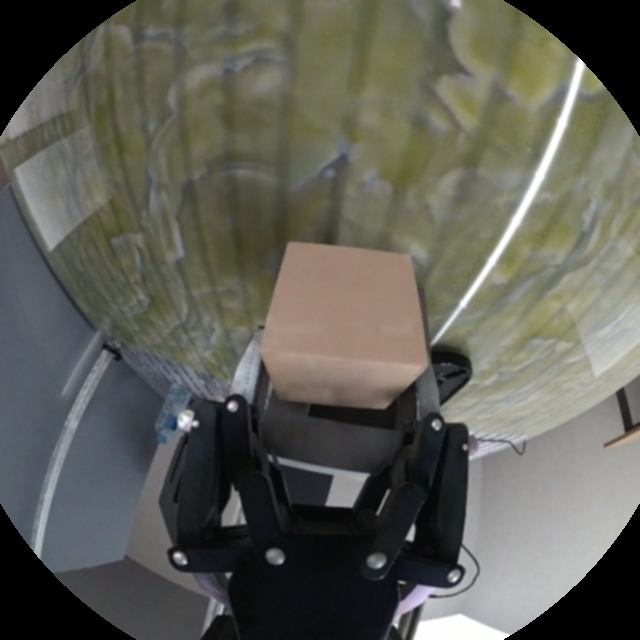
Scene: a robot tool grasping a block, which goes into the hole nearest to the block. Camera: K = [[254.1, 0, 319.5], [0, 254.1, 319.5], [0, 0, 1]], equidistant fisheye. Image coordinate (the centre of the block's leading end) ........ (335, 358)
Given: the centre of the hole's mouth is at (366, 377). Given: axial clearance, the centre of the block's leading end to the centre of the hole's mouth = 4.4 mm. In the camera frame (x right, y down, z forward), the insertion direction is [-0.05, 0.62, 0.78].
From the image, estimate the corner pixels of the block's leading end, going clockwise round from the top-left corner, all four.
(293, 312), (383, 322), (385, 409), (277, 399)
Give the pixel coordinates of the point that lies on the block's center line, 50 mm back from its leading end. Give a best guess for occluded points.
(346, 308)
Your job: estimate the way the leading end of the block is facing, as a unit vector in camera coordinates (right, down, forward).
[-0.04, 0.56, 0.83]
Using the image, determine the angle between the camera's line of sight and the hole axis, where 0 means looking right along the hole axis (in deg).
29°
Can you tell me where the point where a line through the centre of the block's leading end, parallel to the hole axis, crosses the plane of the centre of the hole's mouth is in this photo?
(335, 361)
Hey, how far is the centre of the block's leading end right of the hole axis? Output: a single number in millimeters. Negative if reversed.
-21
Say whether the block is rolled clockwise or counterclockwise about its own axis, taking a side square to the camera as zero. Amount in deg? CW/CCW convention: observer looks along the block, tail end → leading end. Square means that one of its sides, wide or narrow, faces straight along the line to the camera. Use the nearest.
counterclockwise, 7°
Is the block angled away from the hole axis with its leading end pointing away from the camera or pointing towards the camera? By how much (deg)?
away, 5°
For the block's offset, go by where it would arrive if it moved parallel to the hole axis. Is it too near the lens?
No
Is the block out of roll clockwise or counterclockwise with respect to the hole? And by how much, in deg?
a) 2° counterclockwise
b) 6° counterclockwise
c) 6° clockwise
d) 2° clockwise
b
